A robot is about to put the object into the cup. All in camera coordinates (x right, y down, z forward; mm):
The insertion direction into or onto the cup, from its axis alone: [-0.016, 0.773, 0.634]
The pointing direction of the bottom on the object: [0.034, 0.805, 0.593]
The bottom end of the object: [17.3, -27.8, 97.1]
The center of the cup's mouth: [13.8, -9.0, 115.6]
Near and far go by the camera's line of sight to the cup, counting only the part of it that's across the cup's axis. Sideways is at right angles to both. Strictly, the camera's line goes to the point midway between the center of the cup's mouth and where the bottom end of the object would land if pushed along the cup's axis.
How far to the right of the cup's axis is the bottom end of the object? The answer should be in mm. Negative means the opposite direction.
3.4

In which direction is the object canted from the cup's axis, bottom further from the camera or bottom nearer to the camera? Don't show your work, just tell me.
Nearer

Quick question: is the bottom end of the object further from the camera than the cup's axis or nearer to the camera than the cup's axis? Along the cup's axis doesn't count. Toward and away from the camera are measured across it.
Nearer

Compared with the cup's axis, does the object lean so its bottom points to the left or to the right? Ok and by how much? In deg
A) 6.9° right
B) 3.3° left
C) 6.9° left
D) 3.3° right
D
